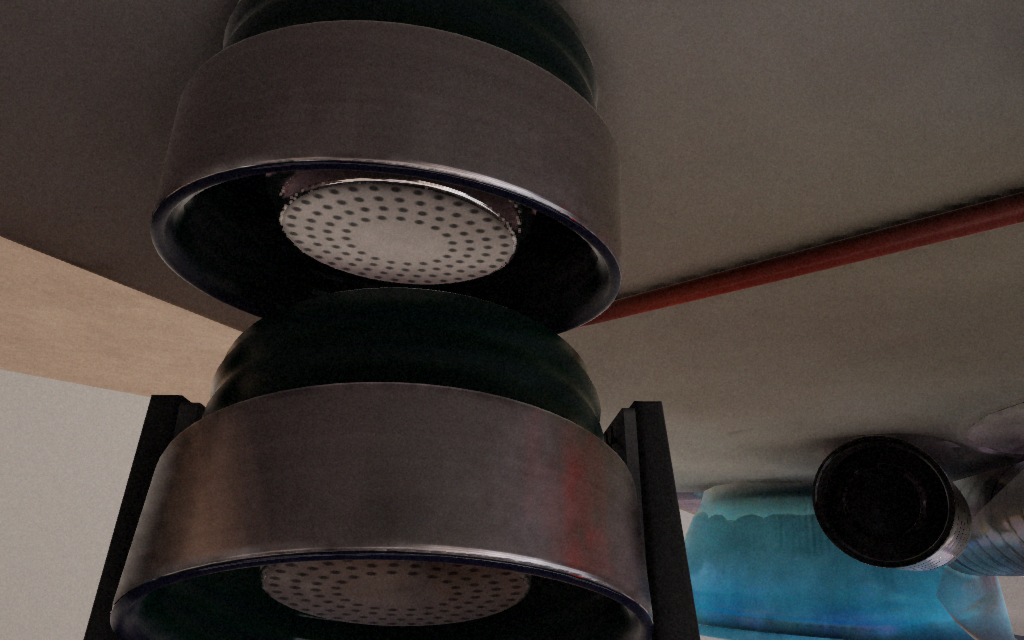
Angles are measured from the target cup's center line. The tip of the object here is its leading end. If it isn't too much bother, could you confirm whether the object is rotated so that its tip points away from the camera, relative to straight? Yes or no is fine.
Yes
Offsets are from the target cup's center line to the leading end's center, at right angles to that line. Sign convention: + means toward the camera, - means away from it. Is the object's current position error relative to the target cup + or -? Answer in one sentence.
The error is -.
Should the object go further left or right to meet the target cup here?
left
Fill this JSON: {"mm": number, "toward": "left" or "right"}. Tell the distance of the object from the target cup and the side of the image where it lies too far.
{"mm": 4.5, "toward": "right"}
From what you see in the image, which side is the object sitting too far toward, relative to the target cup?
The right
